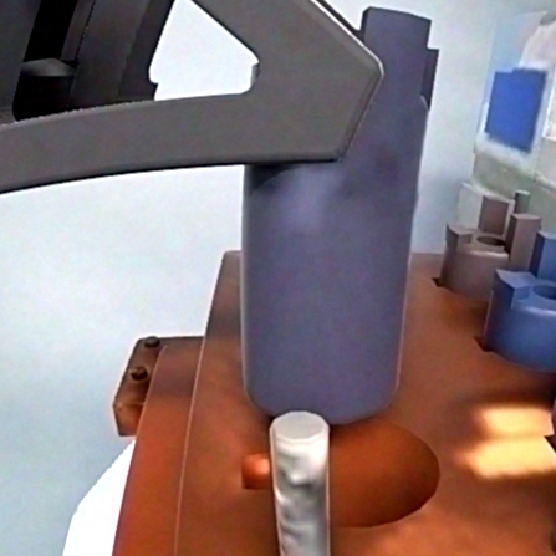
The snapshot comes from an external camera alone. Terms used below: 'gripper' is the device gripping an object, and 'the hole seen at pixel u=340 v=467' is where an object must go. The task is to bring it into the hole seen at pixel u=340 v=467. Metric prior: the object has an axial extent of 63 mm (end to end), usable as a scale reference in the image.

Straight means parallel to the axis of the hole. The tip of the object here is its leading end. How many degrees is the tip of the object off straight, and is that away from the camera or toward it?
4°, toward the camera
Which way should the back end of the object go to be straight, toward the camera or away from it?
Toward the camera, by 4°.
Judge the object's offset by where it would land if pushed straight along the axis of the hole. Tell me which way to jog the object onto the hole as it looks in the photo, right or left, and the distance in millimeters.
Right, 3.7 millimeters
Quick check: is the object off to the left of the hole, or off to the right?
It's off to the left.
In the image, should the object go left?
No
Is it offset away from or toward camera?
Away
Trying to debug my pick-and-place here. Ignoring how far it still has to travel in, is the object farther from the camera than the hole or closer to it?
Farther
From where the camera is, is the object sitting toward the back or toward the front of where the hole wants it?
back
